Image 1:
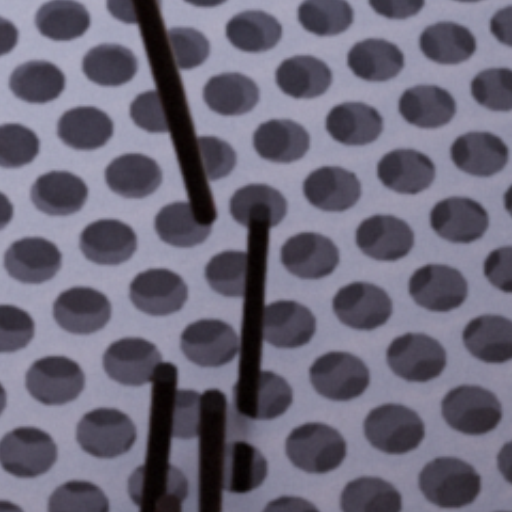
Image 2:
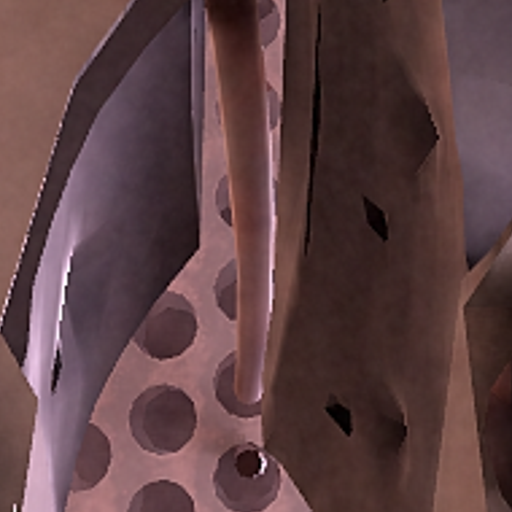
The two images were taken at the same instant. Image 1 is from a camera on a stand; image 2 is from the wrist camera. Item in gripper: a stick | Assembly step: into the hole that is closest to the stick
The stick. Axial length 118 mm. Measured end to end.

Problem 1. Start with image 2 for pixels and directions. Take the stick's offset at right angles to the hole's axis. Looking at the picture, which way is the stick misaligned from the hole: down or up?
Down
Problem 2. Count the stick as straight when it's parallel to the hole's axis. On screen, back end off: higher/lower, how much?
Higher, 12°
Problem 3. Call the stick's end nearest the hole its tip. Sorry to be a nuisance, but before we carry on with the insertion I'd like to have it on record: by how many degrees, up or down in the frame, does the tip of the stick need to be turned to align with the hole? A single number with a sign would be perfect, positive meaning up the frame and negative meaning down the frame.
+12°
